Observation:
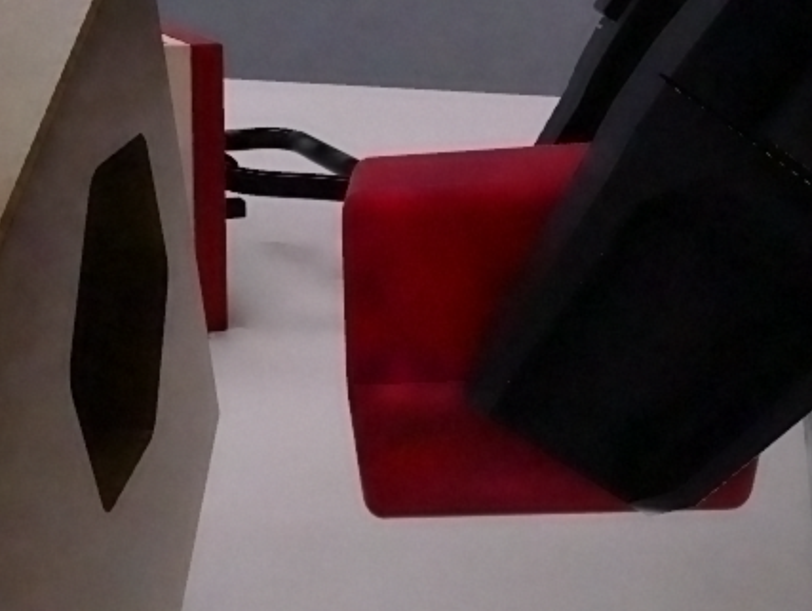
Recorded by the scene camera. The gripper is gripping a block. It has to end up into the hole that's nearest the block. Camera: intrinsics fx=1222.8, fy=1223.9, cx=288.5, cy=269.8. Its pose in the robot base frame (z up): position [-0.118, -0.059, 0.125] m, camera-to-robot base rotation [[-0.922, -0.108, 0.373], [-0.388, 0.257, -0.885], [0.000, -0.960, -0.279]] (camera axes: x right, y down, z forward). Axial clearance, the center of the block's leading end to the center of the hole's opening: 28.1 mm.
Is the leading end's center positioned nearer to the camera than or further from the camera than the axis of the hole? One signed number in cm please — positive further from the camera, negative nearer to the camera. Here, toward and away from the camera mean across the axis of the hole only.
0.0
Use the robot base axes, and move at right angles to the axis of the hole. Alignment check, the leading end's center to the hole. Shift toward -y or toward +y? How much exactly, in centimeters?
0.1 cm -y
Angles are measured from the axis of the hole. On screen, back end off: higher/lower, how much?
Higher, 5°
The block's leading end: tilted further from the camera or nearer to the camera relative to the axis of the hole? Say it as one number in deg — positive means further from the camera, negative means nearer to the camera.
1
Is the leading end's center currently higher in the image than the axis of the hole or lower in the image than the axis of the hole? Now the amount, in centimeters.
0.1 cm lower
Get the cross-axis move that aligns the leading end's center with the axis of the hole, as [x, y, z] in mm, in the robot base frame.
[0.2, -0.6, 0.7]
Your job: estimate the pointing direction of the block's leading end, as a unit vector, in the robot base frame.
[0.96, 0.28, -0.09]
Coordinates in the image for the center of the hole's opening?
(126, 317)
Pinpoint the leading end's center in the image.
(358, 333)
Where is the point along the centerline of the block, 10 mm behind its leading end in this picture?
(443, 329)
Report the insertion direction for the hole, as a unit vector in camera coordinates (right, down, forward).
[-0.99, -0.03, 0.12]
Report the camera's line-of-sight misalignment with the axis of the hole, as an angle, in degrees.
76
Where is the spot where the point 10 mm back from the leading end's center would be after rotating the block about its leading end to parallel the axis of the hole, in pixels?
(443, 337)
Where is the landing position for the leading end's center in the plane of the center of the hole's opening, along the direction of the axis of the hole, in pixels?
(125, 324)
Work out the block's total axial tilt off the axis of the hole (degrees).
5
